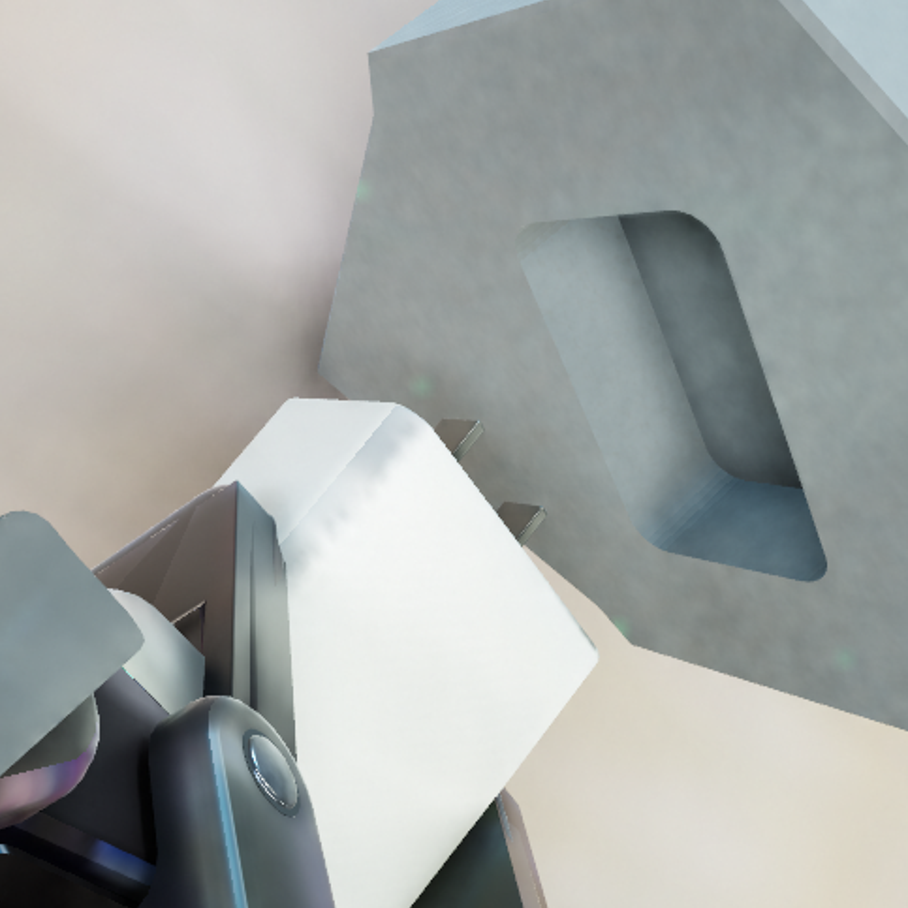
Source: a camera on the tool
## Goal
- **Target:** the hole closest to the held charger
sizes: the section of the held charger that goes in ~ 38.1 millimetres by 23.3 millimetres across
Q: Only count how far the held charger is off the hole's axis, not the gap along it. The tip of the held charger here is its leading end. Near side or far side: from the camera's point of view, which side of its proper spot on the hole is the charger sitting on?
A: Far side
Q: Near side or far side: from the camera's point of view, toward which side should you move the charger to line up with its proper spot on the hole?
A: Near side
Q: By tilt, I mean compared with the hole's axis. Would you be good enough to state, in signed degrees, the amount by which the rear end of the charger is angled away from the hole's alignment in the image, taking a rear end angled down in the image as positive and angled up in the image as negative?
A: +10°
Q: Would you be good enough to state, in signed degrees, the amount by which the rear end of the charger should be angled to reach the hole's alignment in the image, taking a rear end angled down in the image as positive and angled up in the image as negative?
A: -10°
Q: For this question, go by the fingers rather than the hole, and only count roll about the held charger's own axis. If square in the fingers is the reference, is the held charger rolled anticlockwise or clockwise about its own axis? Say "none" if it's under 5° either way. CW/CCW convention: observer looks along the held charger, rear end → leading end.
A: none
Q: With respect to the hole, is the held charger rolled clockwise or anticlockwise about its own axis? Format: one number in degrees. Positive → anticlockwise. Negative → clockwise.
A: 1
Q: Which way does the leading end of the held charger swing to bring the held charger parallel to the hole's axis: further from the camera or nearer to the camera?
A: Further
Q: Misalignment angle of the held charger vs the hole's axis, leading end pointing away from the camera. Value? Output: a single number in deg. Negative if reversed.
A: -4
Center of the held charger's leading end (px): x=496, y=465
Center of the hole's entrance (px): x=669, y=404
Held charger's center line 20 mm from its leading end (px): x=380, y=611
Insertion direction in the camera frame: [0.74, -0.63, 0.24]
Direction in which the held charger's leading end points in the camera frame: [0.62, -0.76, 0.18]
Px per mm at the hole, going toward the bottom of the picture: 10.8
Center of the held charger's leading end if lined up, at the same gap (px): x=607, y=459
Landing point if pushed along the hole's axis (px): x=551, y=417
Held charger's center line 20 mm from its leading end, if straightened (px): x=358, y=585
